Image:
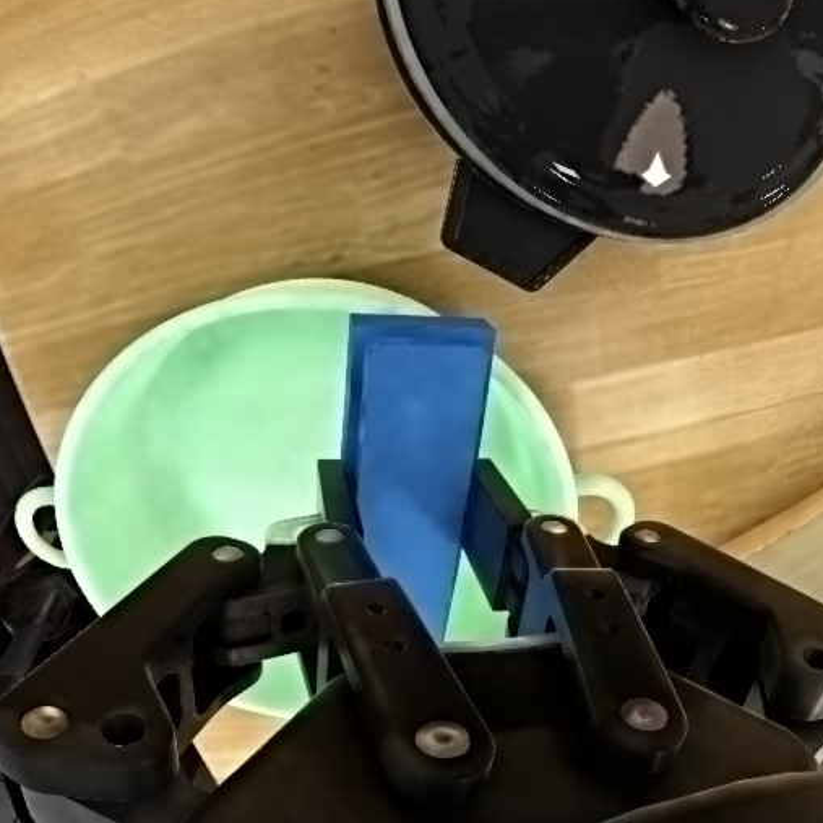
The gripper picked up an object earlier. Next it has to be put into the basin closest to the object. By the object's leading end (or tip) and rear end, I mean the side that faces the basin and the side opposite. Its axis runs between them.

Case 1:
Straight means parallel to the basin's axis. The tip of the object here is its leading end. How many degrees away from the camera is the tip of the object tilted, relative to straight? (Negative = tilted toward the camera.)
3°
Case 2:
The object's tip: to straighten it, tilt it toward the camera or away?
Toward, by 3°.
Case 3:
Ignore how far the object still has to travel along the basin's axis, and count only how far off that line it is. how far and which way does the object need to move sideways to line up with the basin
23.7 mm left
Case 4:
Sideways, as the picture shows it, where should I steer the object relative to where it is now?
Further left
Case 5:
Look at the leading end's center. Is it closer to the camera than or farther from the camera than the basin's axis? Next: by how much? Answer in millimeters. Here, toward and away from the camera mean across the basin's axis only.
27.1 mm closer
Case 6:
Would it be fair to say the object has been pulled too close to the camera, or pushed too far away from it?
pulled
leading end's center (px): (399, 497)
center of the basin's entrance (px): (307, 556)
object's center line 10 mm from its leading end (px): (406, 518)
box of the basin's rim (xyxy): [64, 309, 564, 715]
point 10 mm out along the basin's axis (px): (304, 578)
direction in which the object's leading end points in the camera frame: [-0.01, -0.36, 0.93]
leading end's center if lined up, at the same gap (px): (304, 574)
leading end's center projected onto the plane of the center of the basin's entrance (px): (398, 481)
